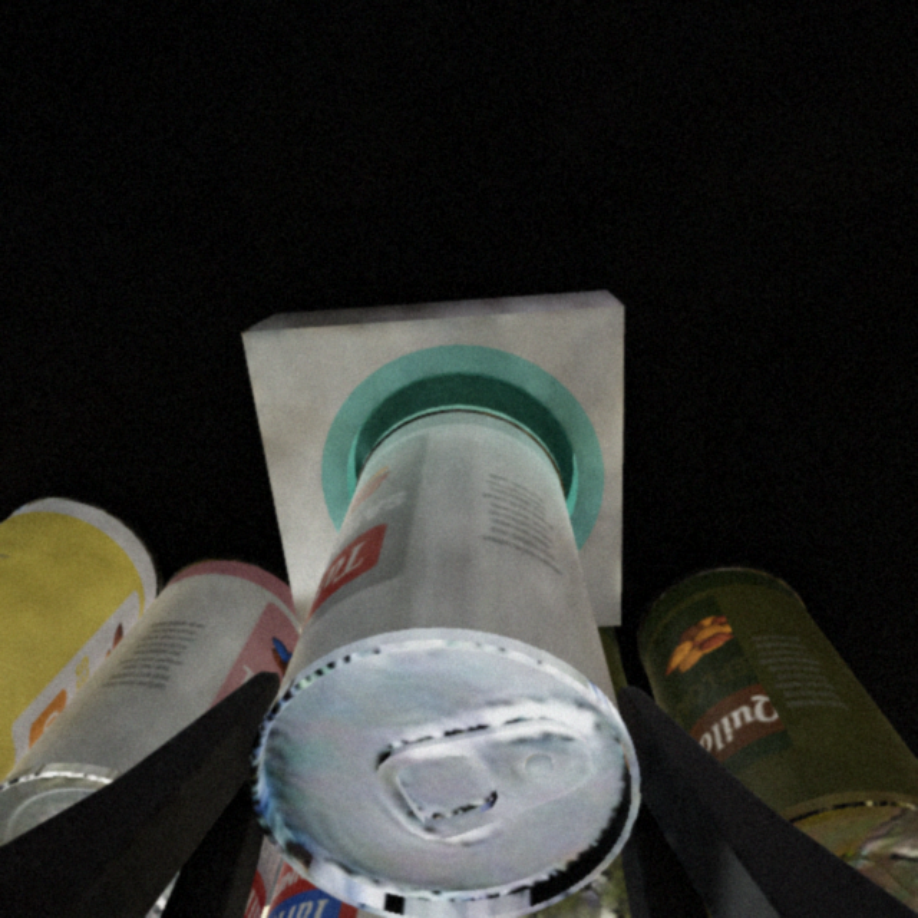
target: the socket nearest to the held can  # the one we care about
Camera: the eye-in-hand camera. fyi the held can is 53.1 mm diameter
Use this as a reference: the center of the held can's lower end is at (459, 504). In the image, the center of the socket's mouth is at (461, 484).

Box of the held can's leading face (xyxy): [356, 404, 564, 591]
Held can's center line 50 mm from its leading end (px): (452, 626)
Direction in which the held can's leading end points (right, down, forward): [0.03, -0.40, 0.92]
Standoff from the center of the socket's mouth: 2.5 mm
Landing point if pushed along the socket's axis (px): (460, 499)
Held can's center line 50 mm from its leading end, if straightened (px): (446, 619)
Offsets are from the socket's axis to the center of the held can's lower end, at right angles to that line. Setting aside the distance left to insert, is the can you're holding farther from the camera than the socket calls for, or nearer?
Farther
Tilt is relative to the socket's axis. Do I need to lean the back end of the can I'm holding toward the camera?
Yes.
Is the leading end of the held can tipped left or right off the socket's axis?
Left
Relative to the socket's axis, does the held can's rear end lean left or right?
Right
